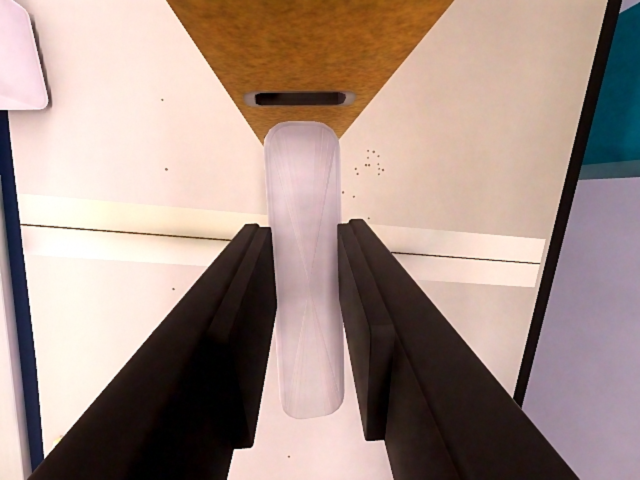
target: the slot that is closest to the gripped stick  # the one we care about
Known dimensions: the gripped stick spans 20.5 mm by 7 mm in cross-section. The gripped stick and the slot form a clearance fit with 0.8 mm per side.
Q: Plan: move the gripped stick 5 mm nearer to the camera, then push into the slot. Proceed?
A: Not yet. Twist the gripped stick 3° anticlockwise, as seen from its back end. Then make that move, and slide it straight in.
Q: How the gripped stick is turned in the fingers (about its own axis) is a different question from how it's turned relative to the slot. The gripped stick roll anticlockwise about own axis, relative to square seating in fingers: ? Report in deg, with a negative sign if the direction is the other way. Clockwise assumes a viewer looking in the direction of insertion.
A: -7
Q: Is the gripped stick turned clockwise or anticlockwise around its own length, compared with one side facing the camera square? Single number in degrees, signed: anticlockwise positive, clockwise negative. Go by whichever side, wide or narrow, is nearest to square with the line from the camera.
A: -5
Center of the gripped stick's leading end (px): (301, 121)
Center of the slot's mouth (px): (300, 99)
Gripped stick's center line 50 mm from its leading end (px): (308, 301)
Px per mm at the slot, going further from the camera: 1.5
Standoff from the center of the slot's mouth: 4 mm
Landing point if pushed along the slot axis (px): (300, 106)
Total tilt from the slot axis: 1°
